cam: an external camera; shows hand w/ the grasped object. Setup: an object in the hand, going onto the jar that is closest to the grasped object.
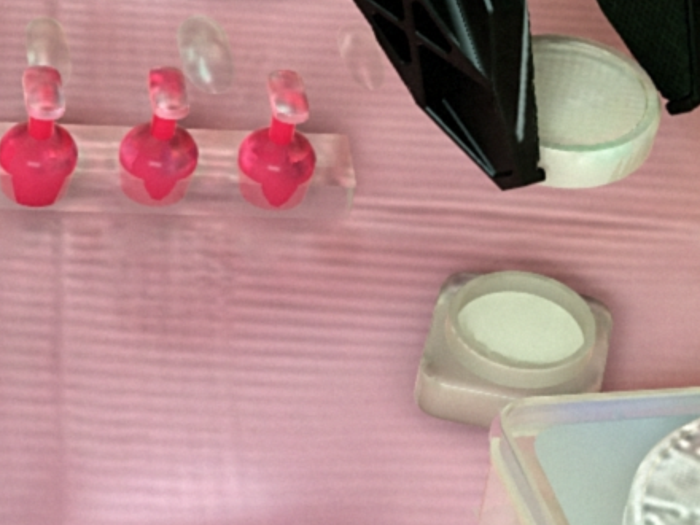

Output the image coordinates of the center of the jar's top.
[523, 319]

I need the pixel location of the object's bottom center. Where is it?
[558, 124]

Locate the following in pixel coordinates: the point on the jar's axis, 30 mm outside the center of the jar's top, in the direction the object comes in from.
[555, 179]

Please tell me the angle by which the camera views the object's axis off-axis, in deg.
52

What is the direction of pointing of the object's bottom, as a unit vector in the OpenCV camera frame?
[-0.11, 0.74, 0.67]

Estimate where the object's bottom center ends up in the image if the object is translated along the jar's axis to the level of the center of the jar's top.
[509, 343]

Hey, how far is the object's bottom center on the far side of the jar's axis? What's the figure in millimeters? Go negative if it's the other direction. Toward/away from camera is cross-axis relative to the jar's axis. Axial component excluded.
-7.0

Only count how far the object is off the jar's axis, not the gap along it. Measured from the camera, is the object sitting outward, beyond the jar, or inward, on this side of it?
Inward

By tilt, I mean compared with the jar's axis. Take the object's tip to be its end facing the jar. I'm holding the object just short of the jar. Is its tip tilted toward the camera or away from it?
Away from the camera.

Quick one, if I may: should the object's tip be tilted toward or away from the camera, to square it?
Toward
